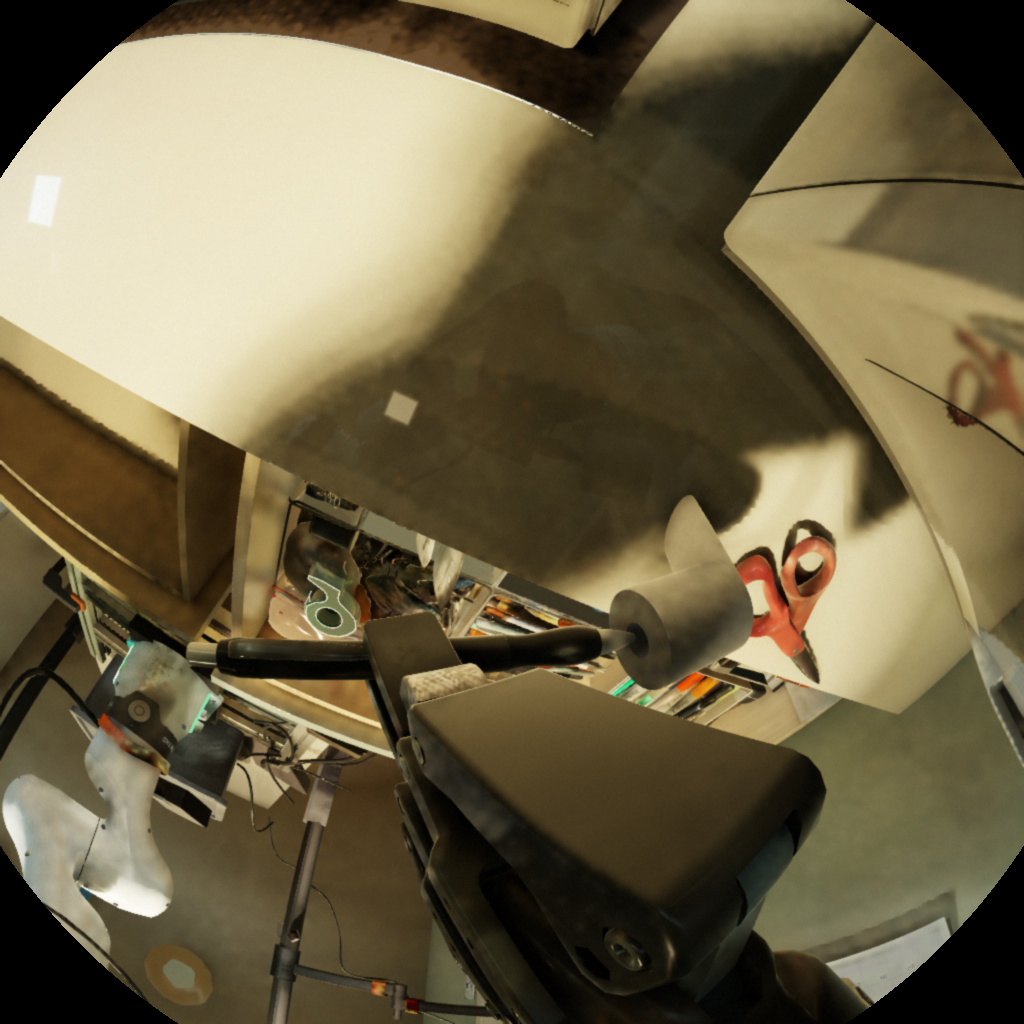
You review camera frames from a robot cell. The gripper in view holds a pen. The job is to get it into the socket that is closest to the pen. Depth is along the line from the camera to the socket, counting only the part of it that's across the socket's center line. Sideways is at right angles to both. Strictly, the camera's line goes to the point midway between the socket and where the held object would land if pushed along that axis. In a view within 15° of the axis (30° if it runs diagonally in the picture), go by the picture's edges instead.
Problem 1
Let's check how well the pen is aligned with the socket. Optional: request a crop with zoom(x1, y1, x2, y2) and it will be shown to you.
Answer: zoom(550, 570, 700, 720)
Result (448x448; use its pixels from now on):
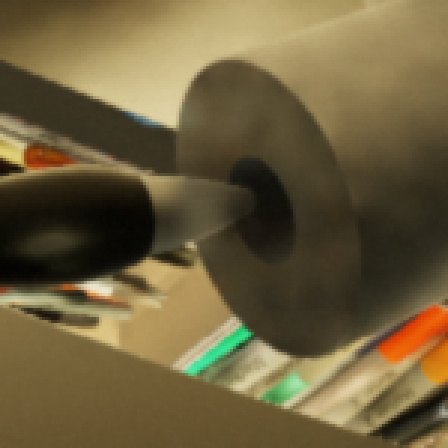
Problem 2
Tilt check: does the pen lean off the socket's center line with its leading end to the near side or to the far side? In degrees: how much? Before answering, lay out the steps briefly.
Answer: If it were straight, the pen would be seen about 60° from end-on
It's seen about 55° from end-on
Its back end leans 60 - 55 = 5° to the near side, so its leading end points to the far side
Answer: far side, 5 degrees
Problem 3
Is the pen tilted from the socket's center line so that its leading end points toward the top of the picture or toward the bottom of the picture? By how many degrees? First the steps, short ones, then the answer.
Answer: Leading end at (251, 200)
30 mm back along its center line: (23, 230)
If it were straight, that would be at (24, 280)
The difference has a component of 46.6 px toward the top of the picture
At about 9.08 px/mm, that's 46.6 / 9.08 = 5.1 mm
Its back end leans asin(5.1 / 30) = 10° that way, so its leading end points toward the bottom of the picture
Answer: down, 10 degrees
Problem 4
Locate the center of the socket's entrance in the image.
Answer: (260, 211)
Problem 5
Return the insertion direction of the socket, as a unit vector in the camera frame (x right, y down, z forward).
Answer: [0.93, -0.17, 0.32]
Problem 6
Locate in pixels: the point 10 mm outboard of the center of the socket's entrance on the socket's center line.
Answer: (190, 238)
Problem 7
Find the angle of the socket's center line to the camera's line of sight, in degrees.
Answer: 60 degrees
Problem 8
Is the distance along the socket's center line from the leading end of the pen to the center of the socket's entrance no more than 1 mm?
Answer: yes
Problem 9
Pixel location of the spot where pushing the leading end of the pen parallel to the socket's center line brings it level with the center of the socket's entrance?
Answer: (255, 198)
